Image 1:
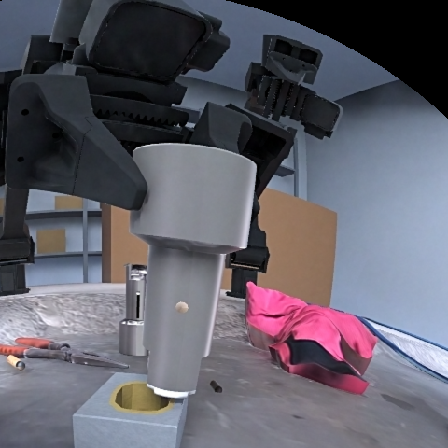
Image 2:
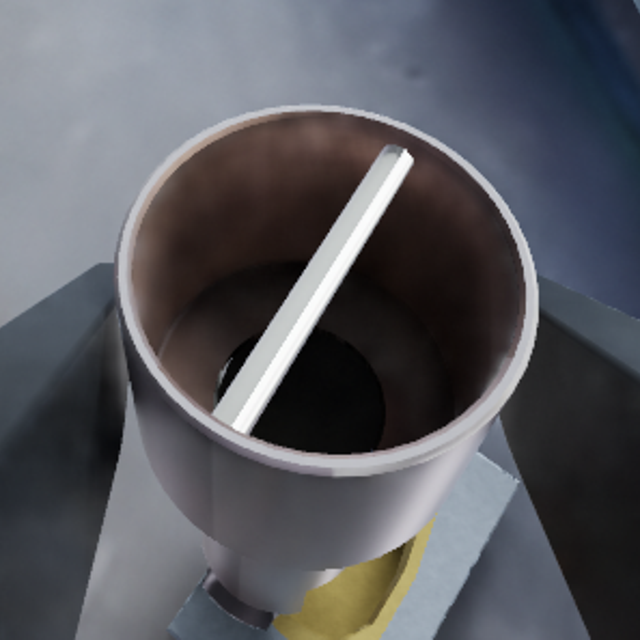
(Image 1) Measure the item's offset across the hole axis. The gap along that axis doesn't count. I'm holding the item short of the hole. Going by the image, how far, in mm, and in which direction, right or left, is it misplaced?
12 mm, right
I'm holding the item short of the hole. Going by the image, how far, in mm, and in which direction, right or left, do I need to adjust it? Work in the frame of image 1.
12 mm, left
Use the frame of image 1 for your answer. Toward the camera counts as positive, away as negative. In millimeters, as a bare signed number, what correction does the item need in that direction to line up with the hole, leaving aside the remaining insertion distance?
6
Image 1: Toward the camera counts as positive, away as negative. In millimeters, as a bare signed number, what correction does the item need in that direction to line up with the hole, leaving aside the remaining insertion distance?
6
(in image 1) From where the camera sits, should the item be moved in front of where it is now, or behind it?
in front
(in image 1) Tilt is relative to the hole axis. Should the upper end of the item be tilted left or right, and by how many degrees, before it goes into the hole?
Left, 3 degrees
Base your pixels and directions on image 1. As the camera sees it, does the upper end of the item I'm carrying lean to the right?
Yes
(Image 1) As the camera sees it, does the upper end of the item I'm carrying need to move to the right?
No
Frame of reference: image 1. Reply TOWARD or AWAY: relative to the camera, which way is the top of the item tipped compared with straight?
TOWARD
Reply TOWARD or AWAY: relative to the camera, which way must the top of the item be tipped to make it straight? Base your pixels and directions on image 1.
AWAY
